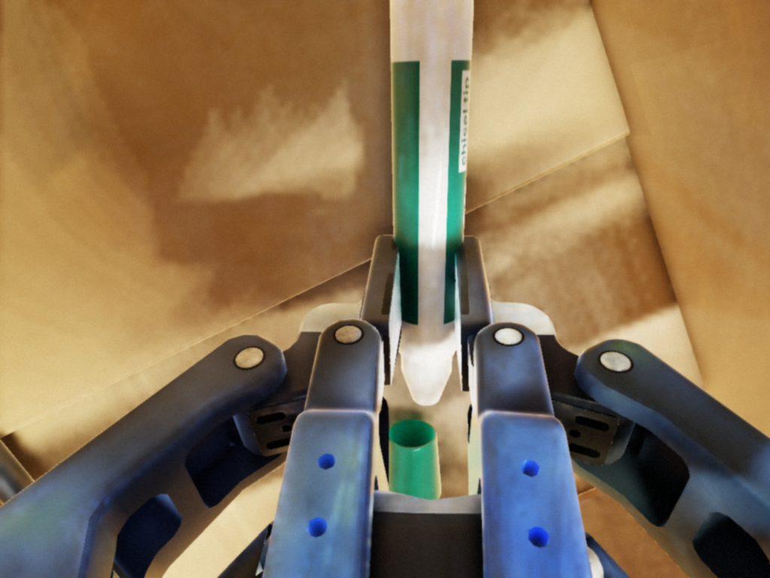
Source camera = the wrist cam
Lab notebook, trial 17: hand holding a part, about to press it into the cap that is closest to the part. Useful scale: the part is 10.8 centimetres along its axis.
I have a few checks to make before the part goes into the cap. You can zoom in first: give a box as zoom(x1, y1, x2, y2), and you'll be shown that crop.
zoom(260, 160, 610, 510)
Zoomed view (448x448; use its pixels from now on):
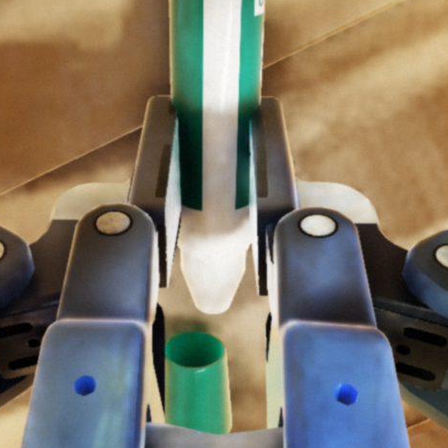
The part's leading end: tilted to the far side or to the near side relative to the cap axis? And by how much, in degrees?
far side, 4 deg
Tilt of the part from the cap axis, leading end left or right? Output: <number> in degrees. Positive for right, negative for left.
-1
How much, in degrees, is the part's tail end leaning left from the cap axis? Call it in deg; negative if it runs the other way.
-1
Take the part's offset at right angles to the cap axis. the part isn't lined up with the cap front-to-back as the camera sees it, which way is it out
forward, toward the camera
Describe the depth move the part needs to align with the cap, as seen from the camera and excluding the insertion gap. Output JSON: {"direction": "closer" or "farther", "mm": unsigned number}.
{"direction": "farther", "mm": 7.9}
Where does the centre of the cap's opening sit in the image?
x=193, y=349
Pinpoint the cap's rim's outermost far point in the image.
x=193, y=332
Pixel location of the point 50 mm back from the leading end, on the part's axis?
x=215, y=94
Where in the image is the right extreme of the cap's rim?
x=223, y=349
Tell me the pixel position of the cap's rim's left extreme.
x=164, y=349
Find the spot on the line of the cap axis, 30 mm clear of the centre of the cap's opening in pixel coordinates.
x=191, y=241
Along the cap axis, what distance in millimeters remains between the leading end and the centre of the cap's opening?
18.1 mm
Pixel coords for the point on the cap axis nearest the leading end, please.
x=192, y=286
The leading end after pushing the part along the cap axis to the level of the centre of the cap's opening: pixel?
x=213, y=369
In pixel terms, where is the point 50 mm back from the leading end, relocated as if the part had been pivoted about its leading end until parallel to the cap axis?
x=210, y=90
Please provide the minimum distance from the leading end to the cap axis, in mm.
9.1 mm
